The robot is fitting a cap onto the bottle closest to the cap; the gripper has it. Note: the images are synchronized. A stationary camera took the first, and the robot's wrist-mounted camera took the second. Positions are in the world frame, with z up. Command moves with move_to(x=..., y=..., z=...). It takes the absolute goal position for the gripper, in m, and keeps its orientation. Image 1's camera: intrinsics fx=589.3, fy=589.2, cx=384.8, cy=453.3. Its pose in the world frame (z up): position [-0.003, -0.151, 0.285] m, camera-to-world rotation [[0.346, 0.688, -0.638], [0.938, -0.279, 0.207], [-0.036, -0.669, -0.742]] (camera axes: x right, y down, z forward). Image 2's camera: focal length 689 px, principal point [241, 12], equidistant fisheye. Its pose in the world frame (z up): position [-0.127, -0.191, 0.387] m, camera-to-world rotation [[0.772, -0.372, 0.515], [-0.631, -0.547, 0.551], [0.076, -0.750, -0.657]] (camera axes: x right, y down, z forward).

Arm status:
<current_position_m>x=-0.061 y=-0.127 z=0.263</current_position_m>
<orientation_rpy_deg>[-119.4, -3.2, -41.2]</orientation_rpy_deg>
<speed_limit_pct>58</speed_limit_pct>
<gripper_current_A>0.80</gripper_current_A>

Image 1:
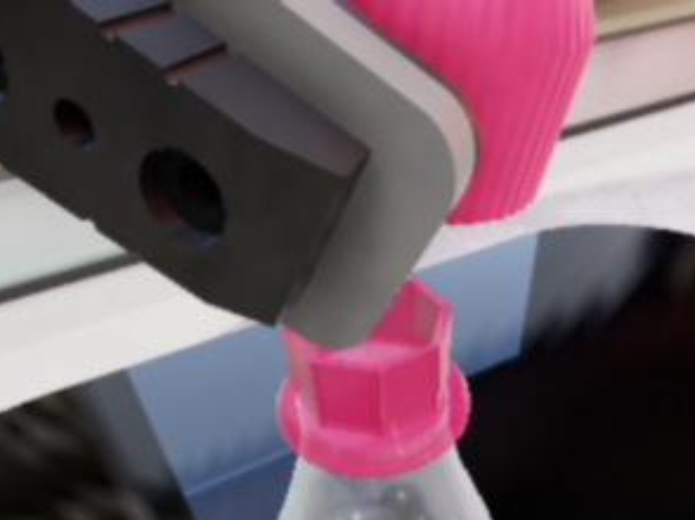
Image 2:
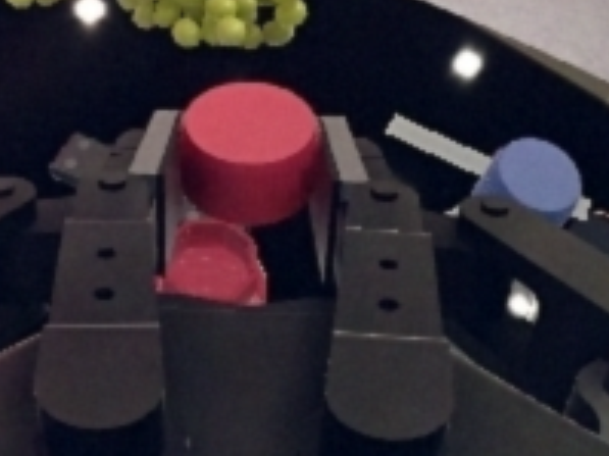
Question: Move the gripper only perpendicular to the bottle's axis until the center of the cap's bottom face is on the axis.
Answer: move_to(x=-0.071, y=-0.128, z=0.263)
